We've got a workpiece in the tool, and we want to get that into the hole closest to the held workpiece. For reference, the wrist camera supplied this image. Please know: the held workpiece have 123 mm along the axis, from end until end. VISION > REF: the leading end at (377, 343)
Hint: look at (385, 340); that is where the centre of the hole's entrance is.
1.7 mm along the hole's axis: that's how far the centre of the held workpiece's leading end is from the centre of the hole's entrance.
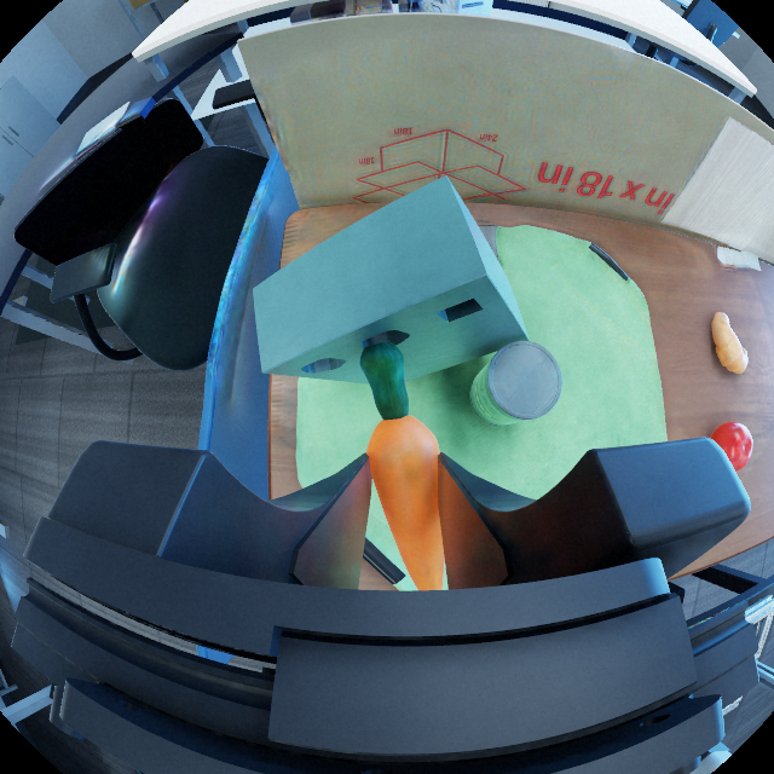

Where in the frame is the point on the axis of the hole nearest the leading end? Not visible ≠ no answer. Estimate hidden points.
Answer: (386, 344)

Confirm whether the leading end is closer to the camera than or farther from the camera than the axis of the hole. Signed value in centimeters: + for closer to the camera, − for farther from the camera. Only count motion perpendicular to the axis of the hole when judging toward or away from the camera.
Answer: +0.36

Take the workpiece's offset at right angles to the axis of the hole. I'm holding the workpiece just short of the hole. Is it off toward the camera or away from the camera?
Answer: It's off toward the camera.

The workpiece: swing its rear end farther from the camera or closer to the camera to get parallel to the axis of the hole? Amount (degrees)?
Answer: 12° closer

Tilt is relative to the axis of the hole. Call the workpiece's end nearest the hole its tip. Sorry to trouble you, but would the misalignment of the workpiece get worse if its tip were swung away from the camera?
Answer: No

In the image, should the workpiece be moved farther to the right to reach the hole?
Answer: Yes

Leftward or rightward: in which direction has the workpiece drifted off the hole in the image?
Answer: Leftward

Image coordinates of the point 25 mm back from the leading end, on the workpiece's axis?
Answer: (391, 405)

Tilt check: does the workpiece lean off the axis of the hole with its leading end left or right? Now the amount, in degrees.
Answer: 0°
